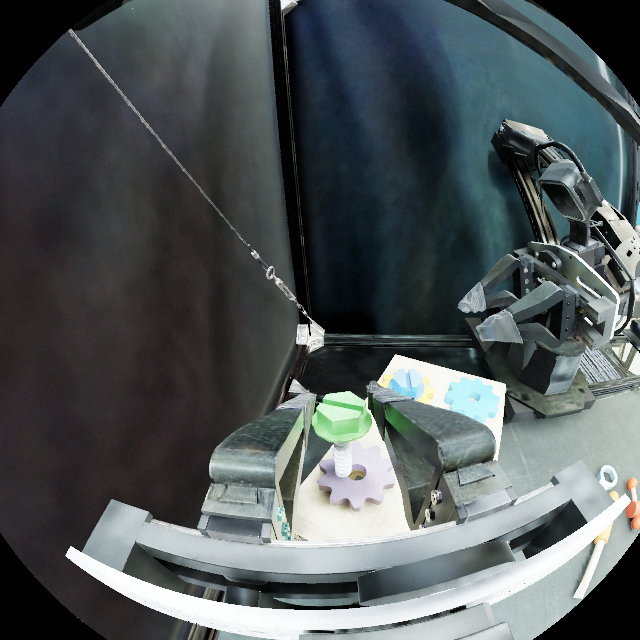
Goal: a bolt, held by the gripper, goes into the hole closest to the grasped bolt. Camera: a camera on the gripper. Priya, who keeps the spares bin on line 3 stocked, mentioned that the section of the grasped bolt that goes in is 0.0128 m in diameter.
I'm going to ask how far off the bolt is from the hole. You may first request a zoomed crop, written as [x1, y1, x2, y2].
[310, 410, 410, 510]
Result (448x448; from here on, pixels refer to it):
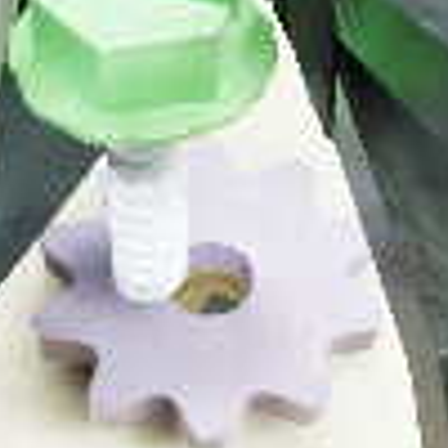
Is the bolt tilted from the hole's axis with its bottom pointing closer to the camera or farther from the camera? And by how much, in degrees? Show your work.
If it were straight, the bolt would be seen about 28° from end-on
It's seen about 37° from end-on
Its back end leans 37 - 28 = 9° farther from the camera, so its bottom points closer to the camera
=> closer, 9°
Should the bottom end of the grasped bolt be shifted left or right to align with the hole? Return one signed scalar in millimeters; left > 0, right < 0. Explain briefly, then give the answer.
Bottom at [149, 275], hole at [209, 277]
Gap along the axis ≈ 1.4 mm
Pushed straight in, it lands at [149, 279]
Its miss has a component of 59.9 px left
Scale that way ≈ 6.62 px/mm
Offset = 59.9 / 6.62 = 9.0 mm
=> -9.0
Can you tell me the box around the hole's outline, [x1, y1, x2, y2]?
[165, 241, 253, 315]
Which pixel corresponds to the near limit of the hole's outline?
[209, 315]
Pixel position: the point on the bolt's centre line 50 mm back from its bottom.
[142, 38]
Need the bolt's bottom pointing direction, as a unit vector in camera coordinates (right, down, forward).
[0.07, 0.94, 0.34]
